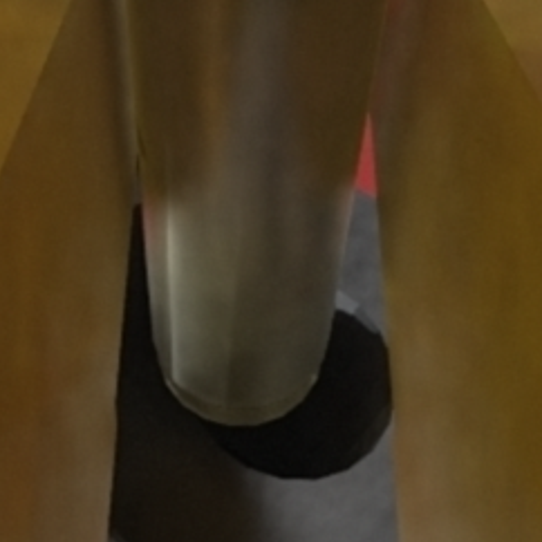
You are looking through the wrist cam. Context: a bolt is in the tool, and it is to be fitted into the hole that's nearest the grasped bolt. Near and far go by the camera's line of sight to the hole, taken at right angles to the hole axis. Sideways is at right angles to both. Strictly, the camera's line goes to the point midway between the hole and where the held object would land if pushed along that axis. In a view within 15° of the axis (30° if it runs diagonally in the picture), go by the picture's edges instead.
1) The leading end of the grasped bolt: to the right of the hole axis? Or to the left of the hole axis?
Left

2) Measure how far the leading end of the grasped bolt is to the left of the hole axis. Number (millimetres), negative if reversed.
3.7

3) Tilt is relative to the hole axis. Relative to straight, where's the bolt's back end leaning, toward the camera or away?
It's leaning toward the camera.

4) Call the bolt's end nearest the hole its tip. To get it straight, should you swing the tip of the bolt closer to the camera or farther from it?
closer

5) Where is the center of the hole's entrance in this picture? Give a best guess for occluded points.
(291, 371)

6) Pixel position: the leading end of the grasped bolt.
(239, 349)

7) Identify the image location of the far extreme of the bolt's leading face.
(277, 283)

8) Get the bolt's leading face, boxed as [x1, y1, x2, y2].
[158, 275, 321, 428]

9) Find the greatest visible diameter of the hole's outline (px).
221 px

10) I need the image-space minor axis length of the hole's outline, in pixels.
196 px

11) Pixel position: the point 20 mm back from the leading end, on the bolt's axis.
(246, 197)

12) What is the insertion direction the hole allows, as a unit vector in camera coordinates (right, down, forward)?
[-0.21, 0.57, 0.79]

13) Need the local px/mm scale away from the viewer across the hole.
13.1

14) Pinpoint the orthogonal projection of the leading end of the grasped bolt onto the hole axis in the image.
(303, 351)

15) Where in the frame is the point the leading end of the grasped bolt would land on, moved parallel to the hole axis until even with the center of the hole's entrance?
(229, 369)

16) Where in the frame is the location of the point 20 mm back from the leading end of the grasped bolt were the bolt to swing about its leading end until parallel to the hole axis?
(319, 201)
